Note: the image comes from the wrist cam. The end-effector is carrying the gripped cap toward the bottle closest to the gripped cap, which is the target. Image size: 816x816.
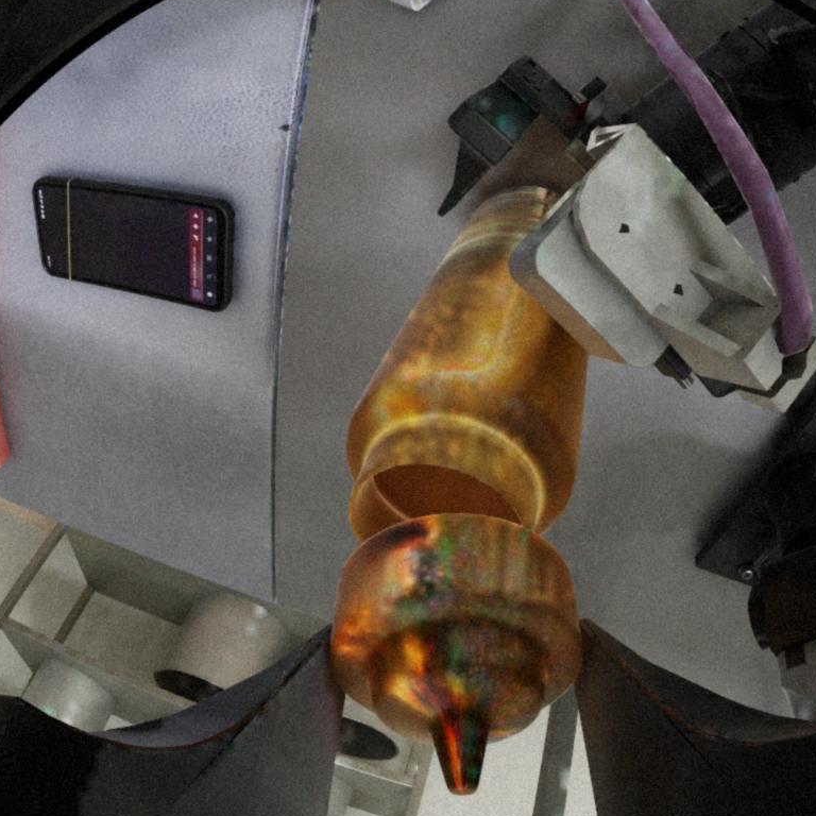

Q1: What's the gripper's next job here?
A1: Swing the gripped cap's back end 12 degrees to the left and 6 degrees further from the camera, pivoting on its leading end. Shift the gripped cap 0.9 cm to the left and 0.4 cm further from the camera. Then slide it straight on.
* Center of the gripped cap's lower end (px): (455, 599)
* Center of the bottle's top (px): (436, 533)
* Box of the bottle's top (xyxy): [347, 460, 530, 592]
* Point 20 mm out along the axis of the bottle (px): (418, 591)
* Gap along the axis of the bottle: 2.2 cm
